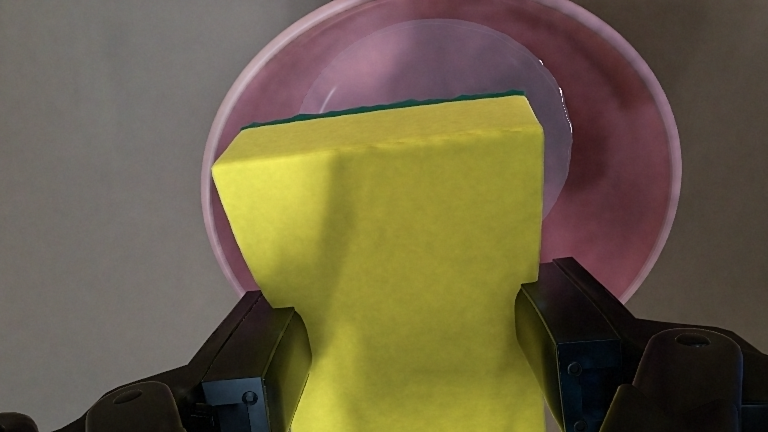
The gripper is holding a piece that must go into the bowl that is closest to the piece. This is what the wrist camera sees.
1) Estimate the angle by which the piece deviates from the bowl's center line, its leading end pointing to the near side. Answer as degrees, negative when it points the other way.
-5
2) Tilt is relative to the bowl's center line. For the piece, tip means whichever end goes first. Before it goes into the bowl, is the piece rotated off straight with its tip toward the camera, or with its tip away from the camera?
It's rotated with its tip away from the camera.
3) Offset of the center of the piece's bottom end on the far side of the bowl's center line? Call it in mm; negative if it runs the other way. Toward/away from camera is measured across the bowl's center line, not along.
9
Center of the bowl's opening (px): [437, 224]
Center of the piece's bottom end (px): [403, 275]
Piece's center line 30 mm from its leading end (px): [403, 345]
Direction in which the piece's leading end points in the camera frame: [0.03, -0.45, 0.89]
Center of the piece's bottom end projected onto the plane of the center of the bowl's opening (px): [403, 252]
